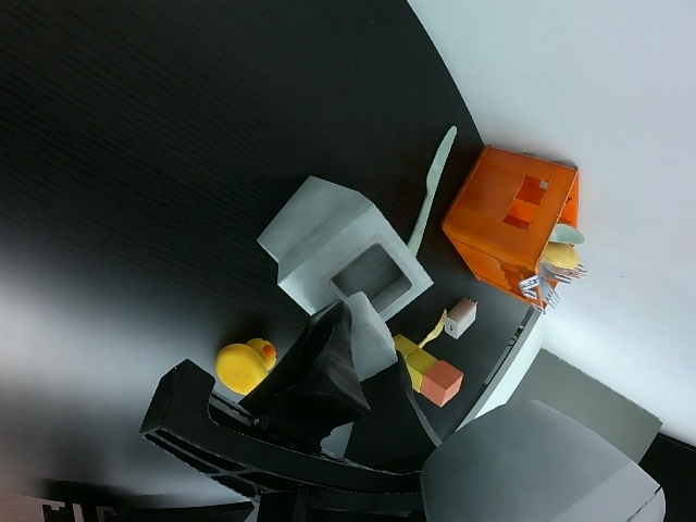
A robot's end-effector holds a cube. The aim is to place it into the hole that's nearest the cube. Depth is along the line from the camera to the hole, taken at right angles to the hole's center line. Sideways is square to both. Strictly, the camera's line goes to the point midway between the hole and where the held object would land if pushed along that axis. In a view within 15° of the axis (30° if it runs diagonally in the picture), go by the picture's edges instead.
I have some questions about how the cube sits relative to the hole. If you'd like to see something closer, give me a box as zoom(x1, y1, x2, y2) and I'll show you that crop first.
zoom(250, 190, 480, 420)
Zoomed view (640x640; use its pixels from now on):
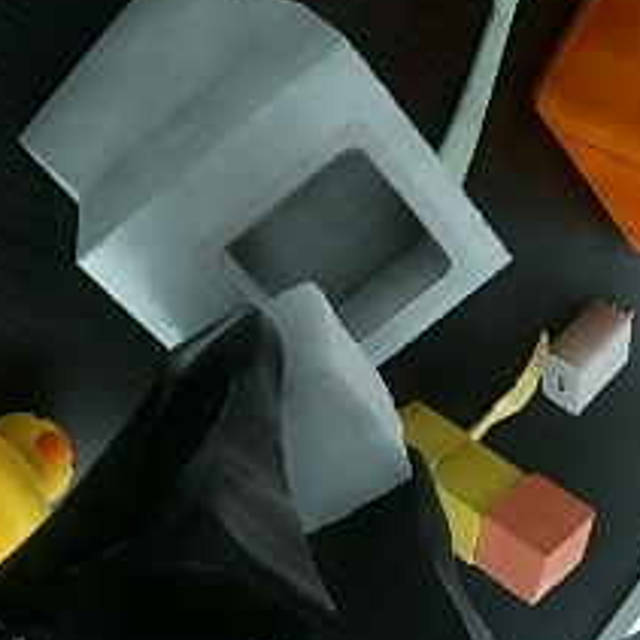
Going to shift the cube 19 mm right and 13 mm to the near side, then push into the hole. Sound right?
No. Tilt the cube's back end 4° right, pivoting on its leading end. Turn it 7° counterclockwise, as seen from its back end. Then make that move, and push it straight in.
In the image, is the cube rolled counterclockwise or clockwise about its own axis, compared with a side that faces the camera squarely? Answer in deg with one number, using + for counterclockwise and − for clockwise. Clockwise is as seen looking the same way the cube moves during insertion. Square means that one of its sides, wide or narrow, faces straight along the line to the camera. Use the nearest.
21
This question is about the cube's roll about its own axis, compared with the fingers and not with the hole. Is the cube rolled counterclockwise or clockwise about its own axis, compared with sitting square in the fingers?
clockwise
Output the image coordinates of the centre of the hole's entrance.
(338, 263)
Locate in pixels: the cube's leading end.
(280, 373)
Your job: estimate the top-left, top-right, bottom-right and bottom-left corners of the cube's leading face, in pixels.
(162, 356), (310, 271), (390, 388), (253, 461)
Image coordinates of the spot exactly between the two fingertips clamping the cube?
(292, 397)
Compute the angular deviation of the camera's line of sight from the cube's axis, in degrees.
37°
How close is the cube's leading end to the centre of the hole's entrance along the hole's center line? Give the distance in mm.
8 mm
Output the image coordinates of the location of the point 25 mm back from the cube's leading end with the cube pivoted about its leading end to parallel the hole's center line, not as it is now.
(306, 451)
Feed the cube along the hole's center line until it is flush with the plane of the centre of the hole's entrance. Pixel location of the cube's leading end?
(272, 351)
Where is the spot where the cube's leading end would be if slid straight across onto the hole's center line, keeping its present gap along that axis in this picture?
(348, 281)
